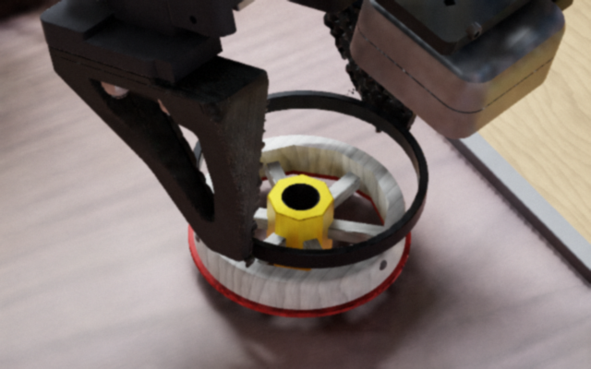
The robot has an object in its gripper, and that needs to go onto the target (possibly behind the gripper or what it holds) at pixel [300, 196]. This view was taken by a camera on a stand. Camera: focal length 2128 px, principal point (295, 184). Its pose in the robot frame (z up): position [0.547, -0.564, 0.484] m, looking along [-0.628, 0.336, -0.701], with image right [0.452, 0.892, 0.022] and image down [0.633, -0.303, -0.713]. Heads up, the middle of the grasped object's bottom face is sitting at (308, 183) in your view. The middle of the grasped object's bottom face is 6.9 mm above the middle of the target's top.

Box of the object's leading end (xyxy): [190, 104, 426, 269]
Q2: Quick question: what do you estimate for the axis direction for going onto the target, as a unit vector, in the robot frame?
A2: [0.00, 0.00, -1.00]
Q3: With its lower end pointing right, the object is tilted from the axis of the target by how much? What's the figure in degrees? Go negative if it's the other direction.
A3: -1
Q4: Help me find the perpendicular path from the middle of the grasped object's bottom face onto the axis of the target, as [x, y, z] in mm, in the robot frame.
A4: [-2.1, -1.7, 0.0]
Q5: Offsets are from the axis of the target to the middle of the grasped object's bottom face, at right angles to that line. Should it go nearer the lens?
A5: No
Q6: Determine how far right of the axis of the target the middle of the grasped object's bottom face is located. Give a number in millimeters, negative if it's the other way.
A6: 2.5
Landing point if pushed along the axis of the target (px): (308, 199)
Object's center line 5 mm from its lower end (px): (309, 171)
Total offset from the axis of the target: 2.7 mm
